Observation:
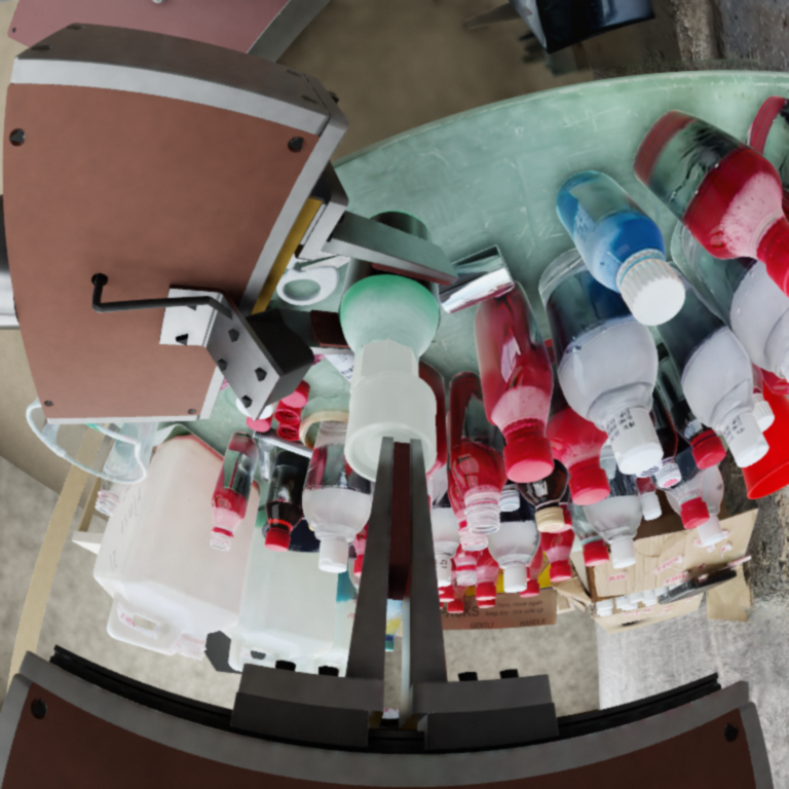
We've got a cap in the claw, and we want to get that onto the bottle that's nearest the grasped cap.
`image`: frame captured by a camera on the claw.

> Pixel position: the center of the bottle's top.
(384, 394)
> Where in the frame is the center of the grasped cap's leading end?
(393, 403)
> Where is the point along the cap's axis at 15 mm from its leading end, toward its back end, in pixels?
(391, 432)
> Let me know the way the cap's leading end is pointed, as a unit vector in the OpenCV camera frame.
[0.03, -0.62, 0.78]
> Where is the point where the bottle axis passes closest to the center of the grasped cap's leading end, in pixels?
(383, 405)
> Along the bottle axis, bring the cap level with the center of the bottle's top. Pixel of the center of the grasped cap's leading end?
(393, 392)
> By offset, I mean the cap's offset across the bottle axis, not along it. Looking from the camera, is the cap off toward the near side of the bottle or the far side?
Near side
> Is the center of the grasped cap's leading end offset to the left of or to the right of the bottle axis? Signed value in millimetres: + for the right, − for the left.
+3
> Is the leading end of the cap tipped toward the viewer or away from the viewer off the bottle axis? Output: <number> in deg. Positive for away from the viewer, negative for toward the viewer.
+12
